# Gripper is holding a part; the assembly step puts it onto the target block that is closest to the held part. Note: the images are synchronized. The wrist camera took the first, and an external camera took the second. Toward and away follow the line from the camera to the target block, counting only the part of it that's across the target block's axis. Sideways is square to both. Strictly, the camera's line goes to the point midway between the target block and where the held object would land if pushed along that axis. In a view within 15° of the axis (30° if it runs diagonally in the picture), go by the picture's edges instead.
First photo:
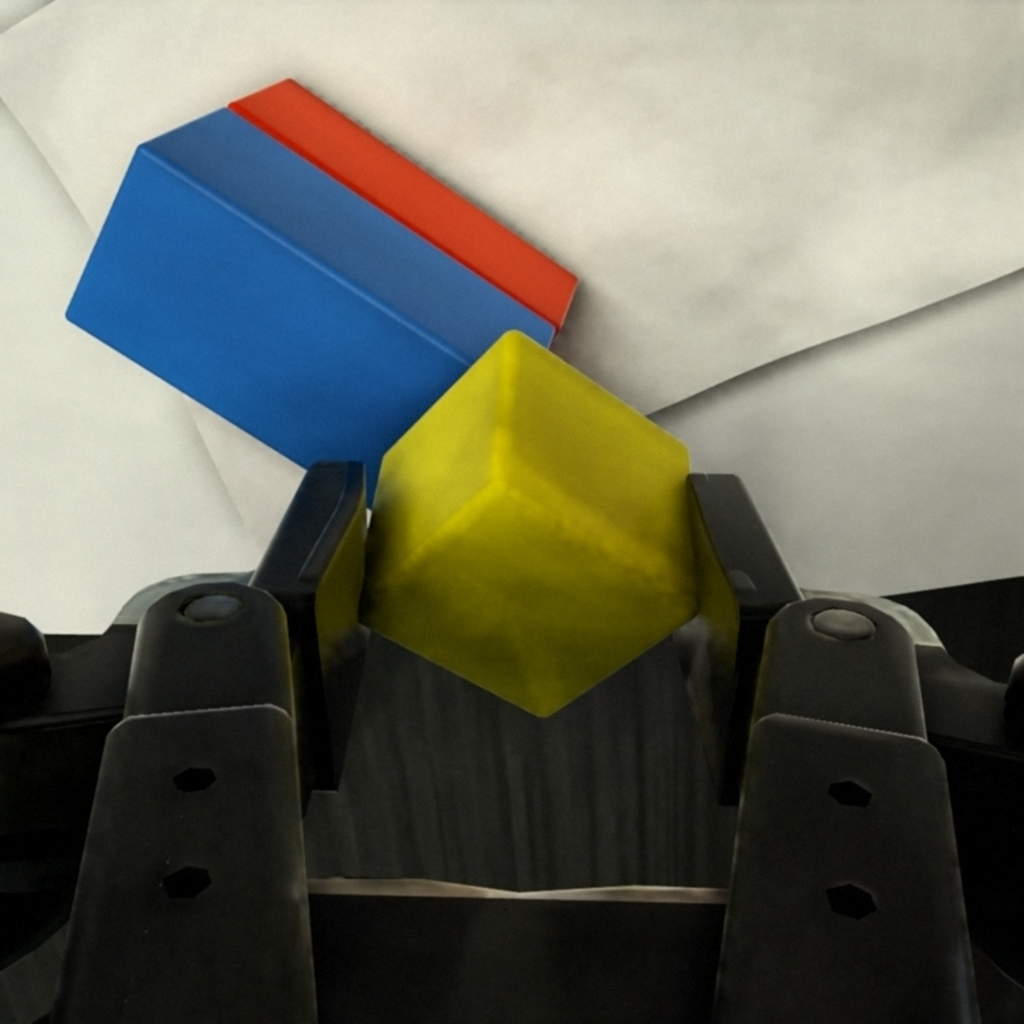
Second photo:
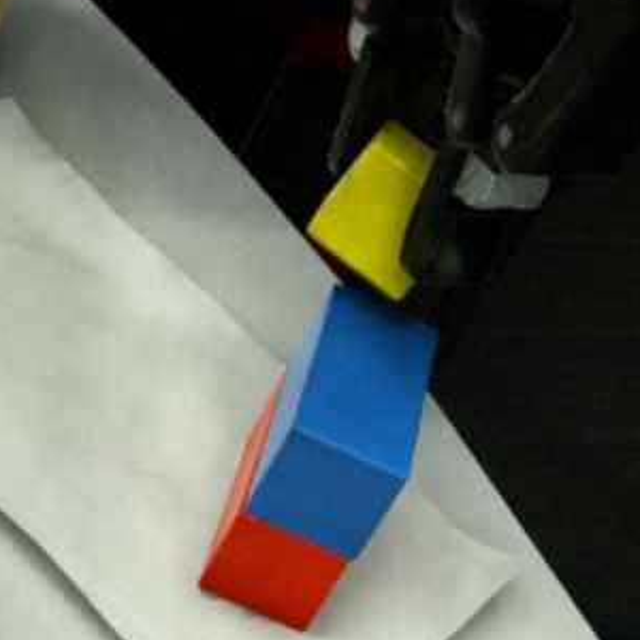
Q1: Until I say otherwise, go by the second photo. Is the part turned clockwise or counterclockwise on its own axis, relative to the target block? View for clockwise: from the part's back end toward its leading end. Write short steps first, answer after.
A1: Across its leading end, its midline runs from (313, 217) to (404, 287)
Matched to the target block, that would run from (312, 219) to (404, 285)
So it's rolled about 8° clockwise
Answer: clockwise
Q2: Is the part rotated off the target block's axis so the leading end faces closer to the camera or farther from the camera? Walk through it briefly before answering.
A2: If it were straight, the part would be seen about 58° from end-on
It's seen about 72° from end-on
Its back end leans 72 - 58 = 14° farther from the camera, so its leading end points closer to the camera
Answer: closer
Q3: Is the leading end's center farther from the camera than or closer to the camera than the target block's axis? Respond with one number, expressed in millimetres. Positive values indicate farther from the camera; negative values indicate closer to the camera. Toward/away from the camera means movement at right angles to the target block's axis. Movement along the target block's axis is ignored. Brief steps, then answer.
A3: The second photo: leading end at (358, 252), target block at (371, 374)
The first photo: leading end at (534, 449), target block at (290, 359)
Let g be the gap along the axis, d the offset away from the second photo's camera, and s the offset to the right in the second photo
s ≈ -16.9 mm
In the second photo it looks 23.7 mm out along the axis: 0.81 g + 0.58 d + 0.01 s = 23.7
In the first photo it looks 29.6 mm across the axis (right is positive): 1.0 d + 0.05 s = 29.6
Solving: g = 7.7 mm, d = 30.4 mm
Answer: 30.4
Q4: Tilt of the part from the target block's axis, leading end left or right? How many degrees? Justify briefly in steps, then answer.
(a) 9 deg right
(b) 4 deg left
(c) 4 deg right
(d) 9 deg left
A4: Leading end at (358, 252)
20 mm back along its center line: (409, 190)
If it were straight, that would be at (394, 190)
The difference has a component of 12.7 px right
At about 4.26 px/mm, that's 12.7 / 4.26 = 3.0 mm
Its back end leans asin(3.0 / 20) = 9° that way, so its leading end points left
Answer: d
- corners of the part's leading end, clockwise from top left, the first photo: (512, 319), (694, 445), (552, 557), (379, 454)
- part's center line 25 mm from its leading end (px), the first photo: (523, 599)
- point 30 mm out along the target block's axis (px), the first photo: (201, 455)
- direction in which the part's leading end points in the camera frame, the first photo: [0.06, -0.70, 0.71]
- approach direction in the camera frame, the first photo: [0.16, -0.47, 0.87]
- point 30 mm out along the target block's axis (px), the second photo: (427, 280)
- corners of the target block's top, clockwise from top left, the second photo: (335, 279), (441, 329), (410, 480), (291, 426)
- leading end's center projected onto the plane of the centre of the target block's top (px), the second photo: (345, 276)
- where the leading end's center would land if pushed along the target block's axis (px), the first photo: (543, 425)
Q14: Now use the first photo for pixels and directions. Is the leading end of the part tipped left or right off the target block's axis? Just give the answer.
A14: left
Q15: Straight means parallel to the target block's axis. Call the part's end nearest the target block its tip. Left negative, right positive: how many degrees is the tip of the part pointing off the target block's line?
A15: -13°
